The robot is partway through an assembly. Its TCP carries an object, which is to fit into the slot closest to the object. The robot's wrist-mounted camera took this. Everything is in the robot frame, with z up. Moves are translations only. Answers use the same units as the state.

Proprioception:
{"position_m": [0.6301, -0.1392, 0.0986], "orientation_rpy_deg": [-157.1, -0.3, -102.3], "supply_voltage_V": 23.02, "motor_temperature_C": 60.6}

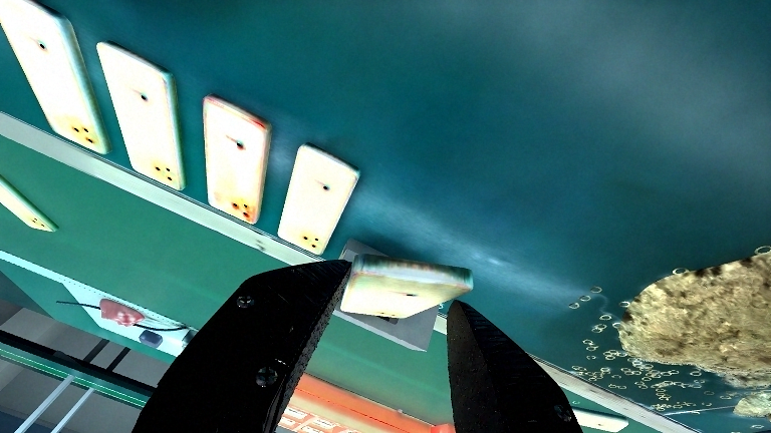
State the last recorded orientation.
[-157.1, -0.3, -102.3]

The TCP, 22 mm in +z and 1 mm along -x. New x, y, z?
[0.6291, -0.1392, 0.1206]
